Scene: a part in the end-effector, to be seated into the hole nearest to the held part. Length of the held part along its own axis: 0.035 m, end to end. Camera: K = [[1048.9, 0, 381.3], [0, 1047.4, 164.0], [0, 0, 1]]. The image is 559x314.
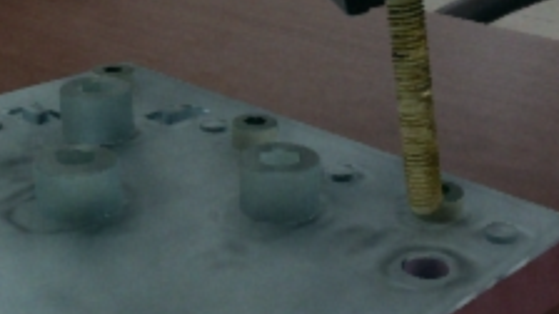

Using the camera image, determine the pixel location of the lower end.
[426, 208]

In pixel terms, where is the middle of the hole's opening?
[426, 266]

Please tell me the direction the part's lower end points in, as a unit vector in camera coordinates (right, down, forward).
[0.11, 0.93, 0.34]

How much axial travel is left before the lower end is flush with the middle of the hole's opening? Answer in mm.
9.2 mm

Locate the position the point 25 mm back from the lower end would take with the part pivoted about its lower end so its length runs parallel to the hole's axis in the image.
[438, 31]

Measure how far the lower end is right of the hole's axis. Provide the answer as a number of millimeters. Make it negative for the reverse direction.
-0.6

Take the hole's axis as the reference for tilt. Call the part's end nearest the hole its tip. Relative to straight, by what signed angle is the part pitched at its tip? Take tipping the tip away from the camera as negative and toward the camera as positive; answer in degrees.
+2°

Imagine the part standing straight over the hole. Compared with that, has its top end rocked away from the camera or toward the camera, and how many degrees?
Away from the camera, 2 degrees.

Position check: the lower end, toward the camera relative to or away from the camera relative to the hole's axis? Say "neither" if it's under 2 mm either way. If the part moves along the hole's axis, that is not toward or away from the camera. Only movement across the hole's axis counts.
neither

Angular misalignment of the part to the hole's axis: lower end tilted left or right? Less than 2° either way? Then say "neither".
right

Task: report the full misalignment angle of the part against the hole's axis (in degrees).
9°
